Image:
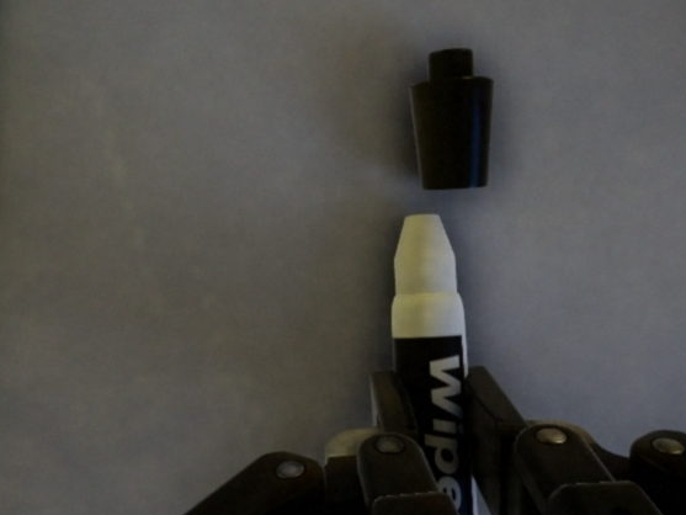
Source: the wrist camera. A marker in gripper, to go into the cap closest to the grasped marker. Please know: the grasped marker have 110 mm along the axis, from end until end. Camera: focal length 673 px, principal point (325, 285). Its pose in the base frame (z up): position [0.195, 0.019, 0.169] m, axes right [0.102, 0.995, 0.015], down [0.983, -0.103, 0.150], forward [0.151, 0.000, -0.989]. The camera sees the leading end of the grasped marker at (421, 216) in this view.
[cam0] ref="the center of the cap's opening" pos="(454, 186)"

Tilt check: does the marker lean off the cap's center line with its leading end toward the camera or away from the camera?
Away
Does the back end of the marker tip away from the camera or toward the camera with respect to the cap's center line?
Toward
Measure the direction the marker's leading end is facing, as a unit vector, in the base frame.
[-0.98, 0.06, -0.20]
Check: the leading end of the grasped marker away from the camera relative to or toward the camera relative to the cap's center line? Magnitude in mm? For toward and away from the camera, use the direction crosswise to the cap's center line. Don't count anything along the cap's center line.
Can't tell exactly from this view: probably between 21.0 mm toward and 9.0 mm away. I'd look again from closer, or from another side.
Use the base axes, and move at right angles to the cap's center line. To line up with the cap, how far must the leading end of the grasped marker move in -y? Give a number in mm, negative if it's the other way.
-7.3
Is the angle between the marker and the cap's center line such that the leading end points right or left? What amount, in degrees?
Left, 1°
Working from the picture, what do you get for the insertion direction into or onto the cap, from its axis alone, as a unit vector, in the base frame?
[-1.00, 0.04, 0.01]
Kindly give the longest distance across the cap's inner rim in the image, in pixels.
64 px
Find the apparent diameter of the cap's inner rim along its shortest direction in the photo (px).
2 px
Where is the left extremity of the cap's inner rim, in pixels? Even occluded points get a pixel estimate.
(422, 188)
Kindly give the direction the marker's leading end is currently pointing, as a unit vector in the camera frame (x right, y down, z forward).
[-0.05, -1.00, 0.05]
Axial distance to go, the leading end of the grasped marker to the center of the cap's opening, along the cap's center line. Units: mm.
6.8 mm
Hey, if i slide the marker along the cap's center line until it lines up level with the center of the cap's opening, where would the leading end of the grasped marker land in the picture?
(420, 188)
